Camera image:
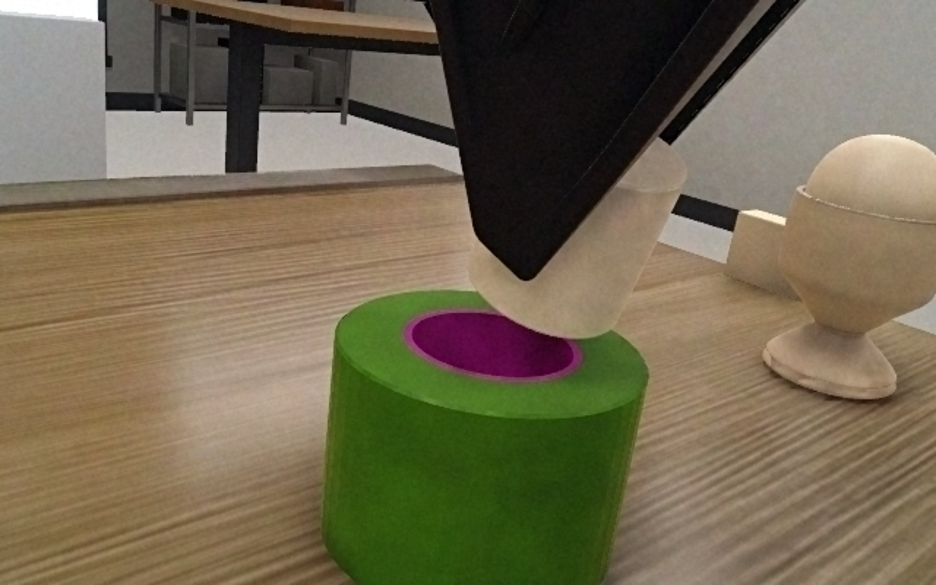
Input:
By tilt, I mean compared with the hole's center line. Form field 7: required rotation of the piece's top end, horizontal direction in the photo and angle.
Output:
Left, 11°
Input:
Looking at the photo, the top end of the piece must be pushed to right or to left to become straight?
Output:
left
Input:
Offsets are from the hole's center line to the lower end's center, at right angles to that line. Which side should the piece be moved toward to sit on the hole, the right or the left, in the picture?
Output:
left
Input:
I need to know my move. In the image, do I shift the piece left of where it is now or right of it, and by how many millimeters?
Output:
Left of it, 8 mm
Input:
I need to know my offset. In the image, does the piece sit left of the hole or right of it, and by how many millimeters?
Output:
Right of it, 8 mm
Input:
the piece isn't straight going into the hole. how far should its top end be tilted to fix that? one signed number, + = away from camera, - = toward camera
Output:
+15°
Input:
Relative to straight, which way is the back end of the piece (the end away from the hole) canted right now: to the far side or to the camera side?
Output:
Camera side
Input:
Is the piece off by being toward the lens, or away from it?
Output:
Toward the lens, 2 mm.
